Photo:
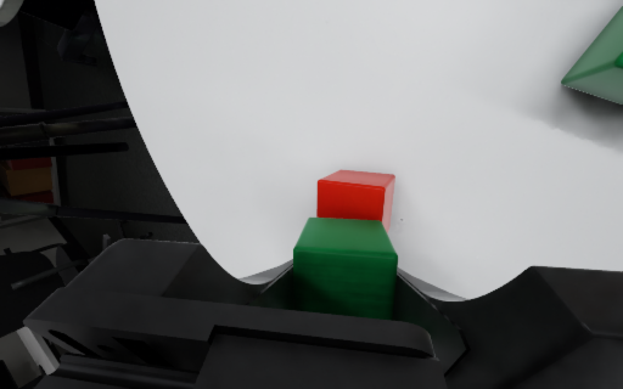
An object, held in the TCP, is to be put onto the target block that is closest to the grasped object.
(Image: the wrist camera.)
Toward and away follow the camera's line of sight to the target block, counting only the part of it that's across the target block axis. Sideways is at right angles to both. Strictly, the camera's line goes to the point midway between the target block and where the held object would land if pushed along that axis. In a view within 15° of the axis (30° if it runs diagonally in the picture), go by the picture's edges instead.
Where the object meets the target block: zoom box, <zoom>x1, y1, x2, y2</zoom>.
<zoom>240, 130, 460, 350</zoom>
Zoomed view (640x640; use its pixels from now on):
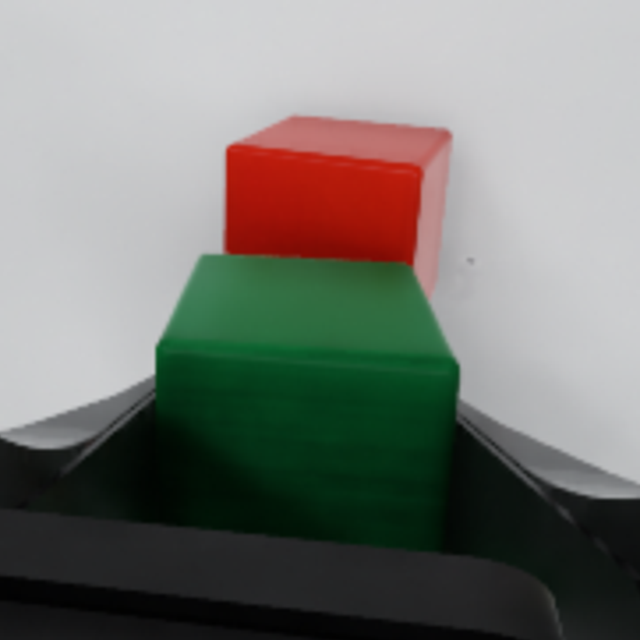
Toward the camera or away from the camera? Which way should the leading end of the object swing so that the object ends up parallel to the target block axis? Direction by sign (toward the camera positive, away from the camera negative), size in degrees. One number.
15
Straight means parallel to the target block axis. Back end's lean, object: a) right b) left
a
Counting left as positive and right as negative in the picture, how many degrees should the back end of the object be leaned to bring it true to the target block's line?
14°
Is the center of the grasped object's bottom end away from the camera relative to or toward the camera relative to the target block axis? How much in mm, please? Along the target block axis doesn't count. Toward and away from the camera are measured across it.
away, 16.5 mm
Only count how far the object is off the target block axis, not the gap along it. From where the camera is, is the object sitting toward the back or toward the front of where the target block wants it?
back
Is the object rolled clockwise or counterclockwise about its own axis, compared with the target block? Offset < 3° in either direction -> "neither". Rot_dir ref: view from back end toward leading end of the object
neither
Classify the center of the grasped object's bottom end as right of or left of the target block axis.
right
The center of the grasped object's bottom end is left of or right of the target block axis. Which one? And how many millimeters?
right, 13.9 mm
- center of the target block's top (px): x=309, y=252
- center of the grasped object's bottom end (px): x=299, y=353
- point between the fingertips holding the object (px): x=295, y=383
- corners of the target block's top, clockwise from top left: x=222, y=145, x=420, y=168, x=401, y=365, x=221, y=320
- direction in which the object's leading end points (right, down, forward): [0.13, -0.21, 0.97]
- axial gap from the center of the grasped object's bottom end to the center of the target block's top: 11.5 mm
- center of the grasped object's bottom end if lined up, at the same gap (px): x=293, y=269
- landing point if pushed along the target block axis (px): x=315, y=332
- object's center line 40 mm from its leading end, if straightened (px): x=225, y=450
